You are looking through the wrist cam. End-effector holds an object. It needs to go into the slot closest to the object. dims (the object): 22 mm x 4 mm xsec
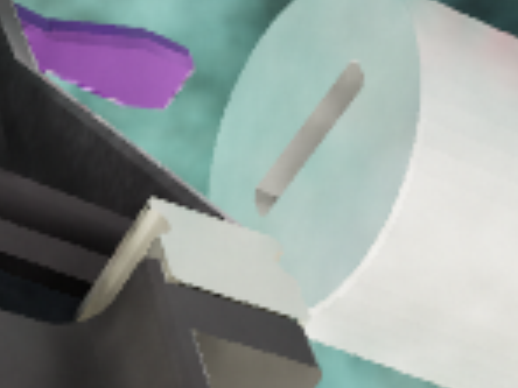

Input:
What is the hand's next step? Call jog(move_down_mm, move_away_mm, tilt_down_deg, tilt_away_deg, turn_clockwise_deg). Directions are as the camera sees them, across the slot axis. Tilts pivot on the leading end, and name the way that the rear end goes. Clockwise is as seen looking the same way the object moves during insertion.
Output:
jog(-6.1, 3.0, 2, 0, 3)
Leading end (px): (144,130)
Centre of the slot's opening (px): (307,138)
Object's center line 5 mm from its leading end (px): (108,114)
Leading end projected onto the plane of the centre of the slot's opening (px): (303,193)
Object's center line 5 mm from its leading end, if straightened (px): (107,116)
